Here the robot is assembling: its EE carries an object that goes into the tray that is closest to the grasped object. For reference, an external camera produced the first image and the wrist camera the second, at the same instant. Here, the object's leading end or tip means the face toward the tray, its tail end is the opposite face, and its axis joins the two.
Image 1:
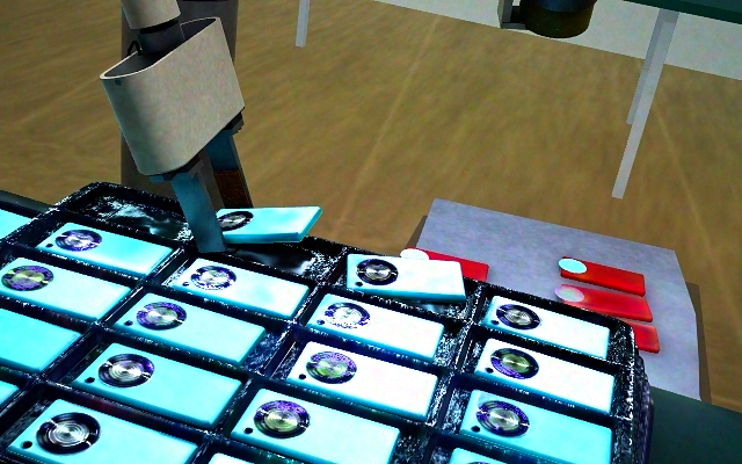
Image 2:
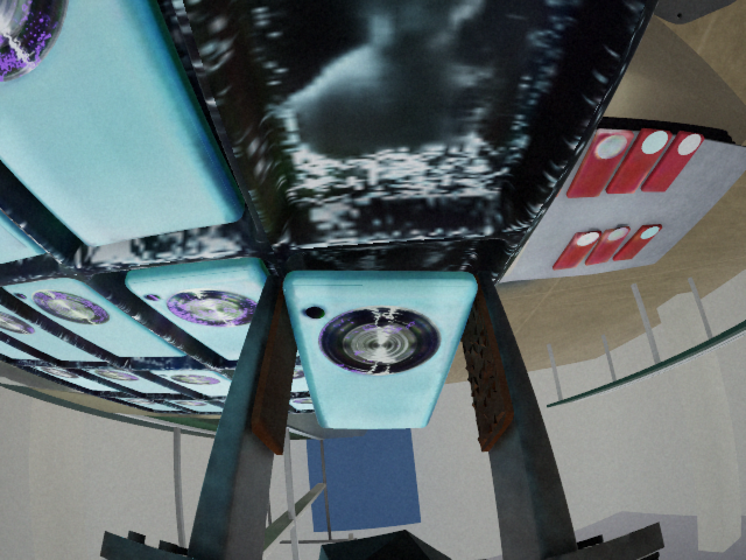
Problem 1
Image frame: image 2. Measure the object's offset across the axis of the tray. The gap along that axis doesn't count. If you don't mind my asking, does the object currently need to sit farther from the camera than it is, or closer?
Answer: farther

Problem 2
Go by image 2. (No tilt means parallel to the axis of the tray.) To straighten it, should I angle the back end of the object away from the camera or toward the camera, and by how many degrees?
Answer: Away from the camera, 18 degrees

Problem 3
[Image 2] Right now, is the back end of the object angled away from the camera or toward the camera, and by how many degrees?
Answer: Toward the camera, 18 degrees

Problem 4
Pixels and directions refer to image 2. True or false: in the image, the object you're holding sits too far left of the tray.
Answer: True

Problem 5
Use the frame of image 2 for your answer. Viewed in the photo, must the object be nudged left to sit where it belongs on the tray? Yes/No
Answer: No

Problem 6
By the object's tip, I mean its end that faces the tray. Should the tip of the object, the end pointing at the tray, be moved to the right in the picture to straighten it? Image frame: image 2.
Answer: No
